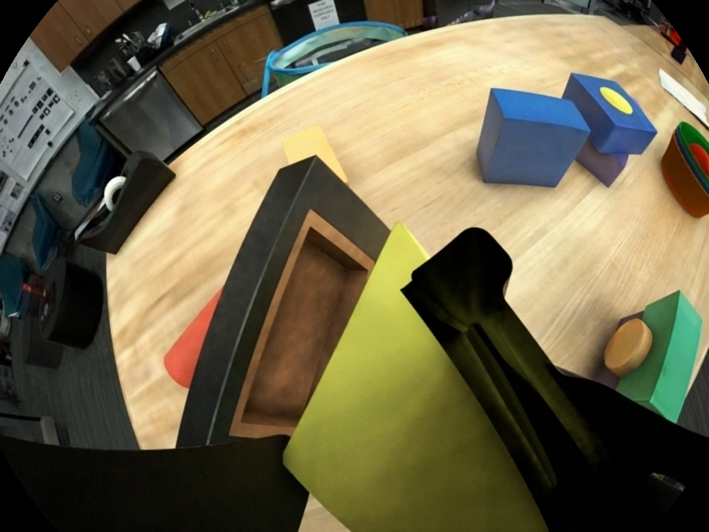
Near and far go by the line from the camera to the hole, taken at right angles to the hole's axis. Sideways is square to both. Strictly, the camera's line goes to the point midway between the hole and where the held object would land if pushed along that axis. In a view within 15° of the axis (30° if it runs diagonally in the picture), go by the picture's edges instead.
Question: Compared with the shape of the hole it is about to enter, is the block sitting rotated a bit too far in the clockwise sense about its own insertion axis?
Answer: Yes

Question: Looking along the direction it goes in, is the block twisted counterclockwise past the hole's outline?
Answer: No.

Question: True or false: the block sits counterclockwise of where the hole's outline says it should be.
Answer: False.

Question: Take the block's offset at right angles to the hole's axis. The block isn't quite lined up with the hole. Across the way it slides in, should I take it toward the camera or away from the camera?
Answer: away

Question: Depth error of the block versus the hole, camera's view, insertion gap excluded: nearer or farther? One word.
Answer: nearer

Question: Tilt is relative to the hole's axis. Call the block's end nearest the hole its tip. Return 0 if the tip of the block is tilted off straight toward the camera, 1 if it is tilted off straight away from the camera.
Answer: 1

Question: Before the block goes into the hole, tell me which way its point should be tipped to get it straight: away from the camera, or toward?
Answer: Toward
